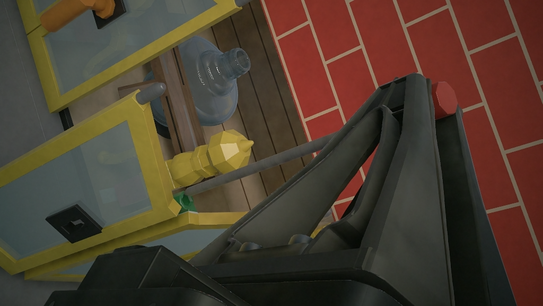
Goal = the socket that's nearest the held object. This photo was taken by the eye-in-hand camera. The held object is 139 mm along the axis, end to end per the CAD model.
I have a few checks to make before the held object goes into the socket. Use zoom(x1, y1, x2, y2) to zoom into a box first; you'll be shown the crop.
zoom(140, 150, 240, 250)
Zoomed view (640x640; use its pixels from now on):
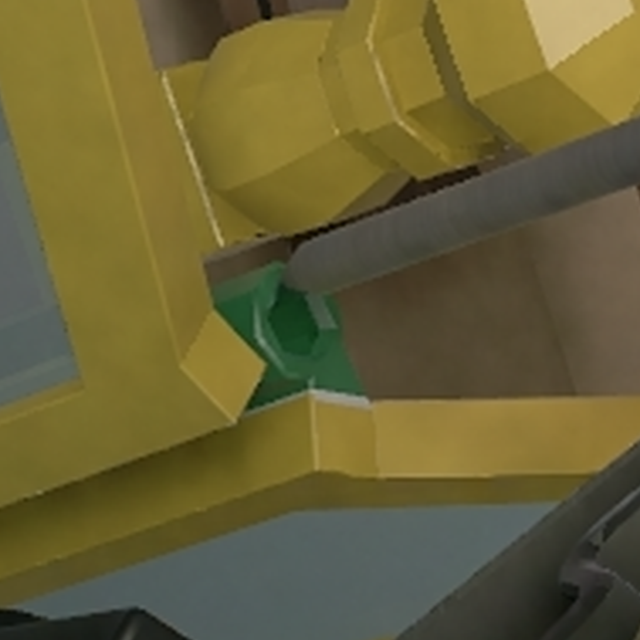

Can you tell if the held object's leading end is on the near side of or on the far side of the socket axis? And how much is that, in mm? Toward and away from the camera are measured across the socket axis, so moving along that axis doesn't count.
Near side, 1.6 mm

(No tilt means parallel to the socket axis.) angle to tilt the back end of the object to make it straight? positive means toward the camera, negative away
-16°

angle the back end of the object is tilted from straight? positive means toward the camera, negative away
+16°

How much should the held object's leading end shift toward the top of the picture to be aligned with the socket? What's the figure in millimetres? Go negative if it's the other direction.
-3.2

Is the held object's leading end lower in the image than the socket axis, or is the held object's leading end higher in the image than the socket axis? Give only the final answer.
Higher
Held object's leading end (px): [289, 277]
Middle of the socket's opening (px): [300, 321]
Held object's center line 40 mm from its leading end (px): [609, 161]
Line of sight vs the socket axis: 48°
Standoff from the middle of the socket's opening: 1.9 mm
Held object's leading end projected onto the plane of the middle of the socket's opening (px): [271, 284]
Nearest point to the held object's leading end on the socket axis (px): [319, 315]
